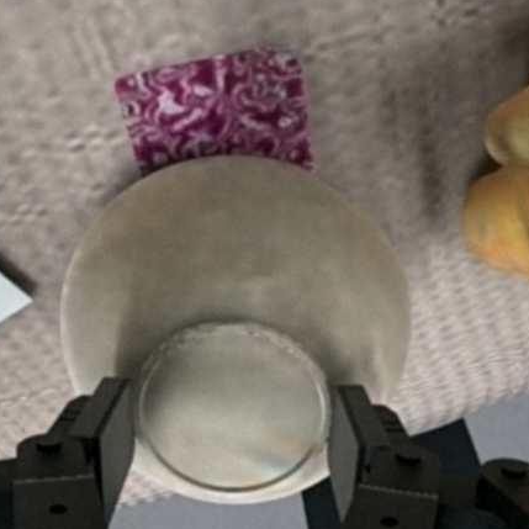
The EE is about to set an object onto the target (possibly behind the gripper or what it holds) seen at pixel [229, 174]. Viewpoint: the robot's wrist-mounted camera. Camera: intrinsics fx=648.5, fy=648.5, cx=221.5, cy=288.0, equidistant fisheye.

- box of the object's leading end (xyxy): [60, 155, 411, 479]
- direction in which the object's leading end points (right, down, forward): [0.04, -0.29, 0.96]
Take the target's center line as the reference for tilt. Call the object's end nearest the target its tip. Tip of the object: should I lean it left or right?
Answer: Left.
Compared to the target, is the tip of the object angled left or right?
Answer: Right.
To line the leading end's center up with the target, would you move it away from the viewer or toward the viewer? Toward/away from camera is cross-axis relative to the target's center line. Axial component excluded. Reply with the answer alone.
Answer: toward
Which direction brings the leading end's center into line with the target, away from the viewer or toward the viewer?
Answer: toward
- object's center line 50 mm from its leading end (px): (232, 399)
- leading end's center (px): (235, 331)
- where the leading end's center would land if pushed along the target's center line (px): (224, 248)
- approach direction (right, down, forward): [-0.09, -0.68, 0.73]
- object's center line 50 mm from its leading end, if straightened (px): (254, 462)
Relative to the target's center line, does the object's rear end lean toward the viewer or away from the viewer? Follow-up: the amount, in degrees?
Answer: toward, 27°
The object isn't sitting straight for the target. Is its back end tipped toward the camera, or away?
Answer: Toward
